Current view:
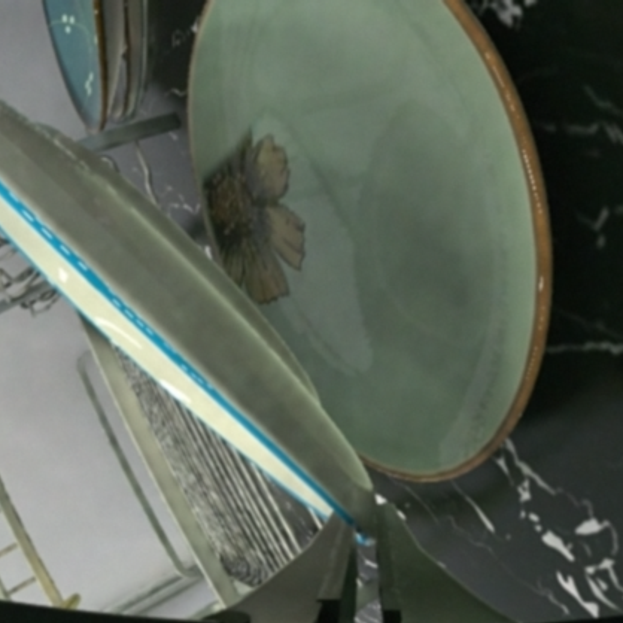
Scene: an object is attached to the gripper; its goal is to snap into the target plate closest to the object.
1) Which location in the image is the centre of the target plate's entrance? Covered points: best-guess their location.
[301, 219]
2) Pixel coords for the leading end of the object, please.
[160, 279]
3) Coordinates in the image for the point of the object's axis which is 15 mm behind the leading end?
[129, 313]
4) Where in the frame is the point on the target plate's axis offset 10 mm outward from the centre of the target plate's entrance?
[275, 227]
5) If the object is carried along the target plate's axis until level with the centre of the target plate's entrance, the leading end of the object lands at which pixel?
[293, 231]
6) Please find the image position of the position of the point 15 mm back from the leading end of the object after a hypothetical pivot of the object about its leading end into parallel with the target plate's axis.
[118, 296]
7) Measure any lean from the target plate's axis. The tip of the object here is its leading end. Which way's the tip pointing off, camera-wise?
Toward the camera.
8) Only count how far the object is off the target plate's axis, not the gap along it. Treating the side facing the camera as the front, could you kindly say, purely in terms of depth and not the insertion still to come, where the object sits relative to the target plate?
Behind it
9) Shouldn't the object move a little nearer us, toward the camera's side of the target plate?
Yes
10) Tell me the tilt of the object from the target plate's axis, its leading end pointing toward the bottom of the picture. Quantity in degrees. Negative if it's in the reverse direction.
-25
